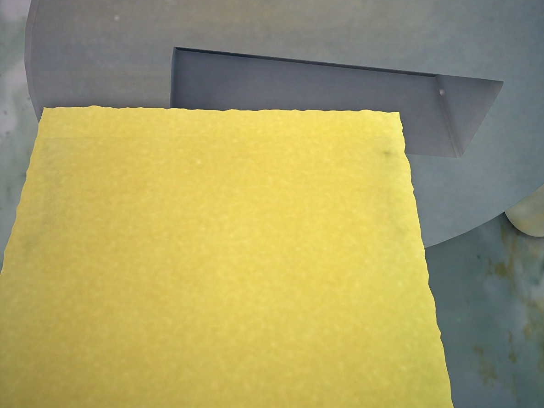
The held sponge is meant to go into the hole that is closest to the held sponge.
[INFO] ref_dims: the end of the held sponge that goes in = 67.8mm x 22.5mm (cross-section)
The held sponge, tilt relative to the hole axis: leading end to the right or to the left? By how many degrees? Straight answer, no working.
Right, 2 deg

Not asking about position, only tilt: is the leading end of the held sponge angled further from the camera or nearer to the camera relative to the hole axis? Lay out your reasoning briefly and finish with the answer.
If it were straight, the held sponge would be seen about 46° from end-on
It's seen about 51° from end-on
Its tail end leans 51 - 46 = 5° further from the camera, so its leading end points nearer to the camera
So: Nearer

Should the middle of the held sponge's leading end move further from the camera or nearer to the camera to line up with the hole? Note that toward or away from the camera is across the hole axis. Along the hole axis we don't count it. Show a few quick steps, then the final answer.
Leading end at [226, 141], hole at [333, 108]
Gap along the axis ≈ 10.5 mm
Pushed straight in, it lands at [226, 106]
Its miss has a component of 10.2 px nearer to the camera
Scale that way ≈ 3.44 px/mm
Offset = 10.2 / 3.44 = 3.0 mm
So: Further

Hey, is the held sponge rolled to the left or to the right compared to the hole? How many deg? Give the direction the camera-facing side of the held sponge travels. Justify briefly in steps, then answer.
Across its leading end, its midline runs from [56, 139] to [389, 144]
Matched to the hole, that would run from [53, 126] to [385, 156]
So it's rolled about 7° to the left
So: Left, 7 deg
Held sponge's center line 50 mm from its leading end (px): [220, 386]
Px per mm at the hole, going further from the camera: 3.4
